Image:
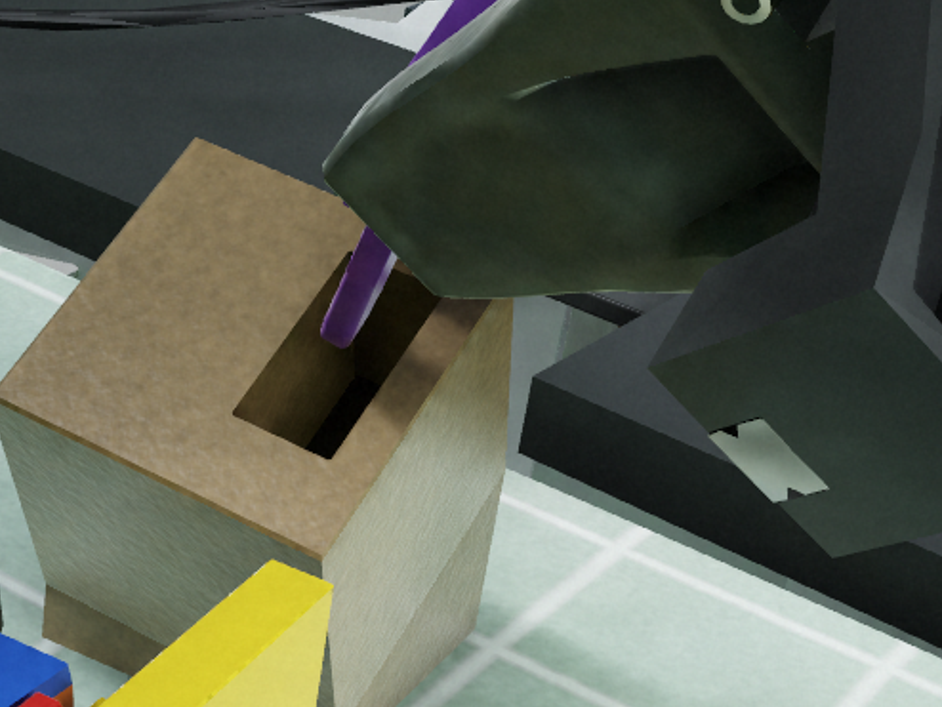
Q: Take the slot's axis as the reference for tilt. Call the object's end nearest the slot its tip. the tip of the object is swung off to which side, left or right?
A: left
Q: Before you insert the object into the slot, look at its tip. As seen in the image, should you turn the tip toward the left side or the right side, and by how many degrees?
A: The right side, 16 degrees
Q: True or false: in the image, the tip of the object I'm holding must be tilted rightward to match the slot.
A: True
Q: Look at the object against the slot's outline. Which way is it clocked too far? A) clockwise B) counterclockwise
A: B
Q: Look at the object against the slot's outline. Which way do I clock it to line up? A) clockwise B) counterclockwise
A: A
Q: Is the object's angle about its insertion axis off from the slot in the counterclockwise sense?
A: Yes.
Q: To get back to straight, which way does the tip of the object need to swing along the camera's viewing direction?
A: Toward the camera
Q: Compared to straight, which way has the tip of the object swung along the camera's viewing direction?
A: Away from the camera
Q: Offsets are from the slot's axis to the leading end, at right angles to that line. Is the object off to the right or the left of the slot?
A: It's off to the right.
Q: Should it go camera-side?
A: Yes.
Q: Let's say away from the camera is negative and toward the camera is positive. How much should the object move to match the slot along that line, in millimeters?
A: +8 mm
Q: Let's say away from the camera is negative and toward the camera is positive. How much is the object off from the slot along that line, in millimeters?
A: -8 mm
